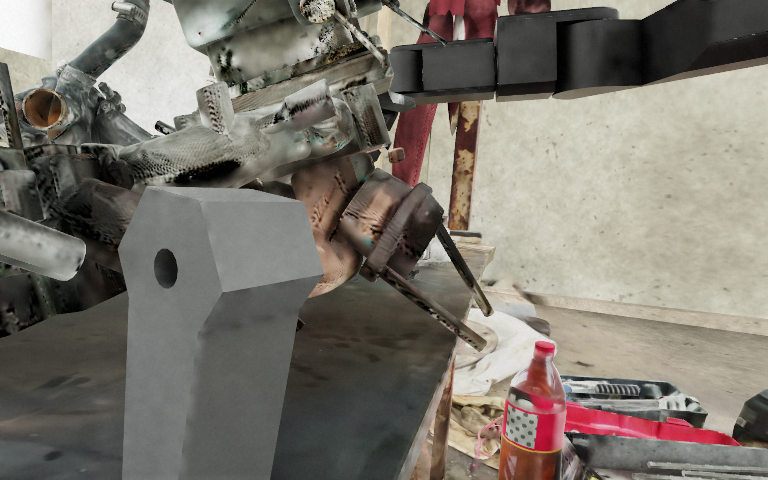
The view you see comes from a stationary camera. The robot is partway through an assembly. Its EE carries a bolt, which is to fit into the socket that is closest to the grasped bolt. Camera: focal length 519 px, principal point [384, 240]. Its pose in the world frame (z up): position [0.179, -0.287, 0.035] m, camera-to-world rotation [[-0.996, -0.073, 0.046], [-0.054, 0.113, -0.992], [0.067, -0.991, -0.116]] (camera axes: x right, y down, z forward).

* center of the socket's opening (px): [165, 268]
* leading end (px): [74, 261]
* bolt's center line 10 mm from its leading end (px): [19, 241]
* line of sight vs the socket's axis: 56.1°
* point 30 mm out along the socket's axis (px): [9, 287]
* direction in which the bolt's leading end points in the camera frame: [0.52, 0.37, 0.77]
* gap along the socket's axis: 19 mm
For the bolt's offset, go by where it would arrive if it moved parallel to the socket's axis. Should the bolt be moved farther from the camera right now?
No
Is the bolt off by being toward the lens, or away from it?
Away from the lens, 1 mm.
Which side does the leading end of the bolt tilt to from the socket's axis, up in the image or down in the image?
down
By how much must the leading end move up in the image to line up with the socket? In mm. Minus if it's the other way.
-3
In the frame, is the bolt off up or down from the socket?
up
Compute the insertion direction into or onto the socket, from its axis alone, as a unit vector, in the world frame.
[-0.50, -0.87, 0.00]
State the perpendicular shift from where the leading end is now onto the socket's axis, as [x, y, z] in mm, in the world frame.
[-1.2, 0.7, -3.3]
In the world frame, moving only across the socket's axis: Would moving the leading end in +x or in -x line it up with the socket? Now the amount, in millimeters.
1 mm -x
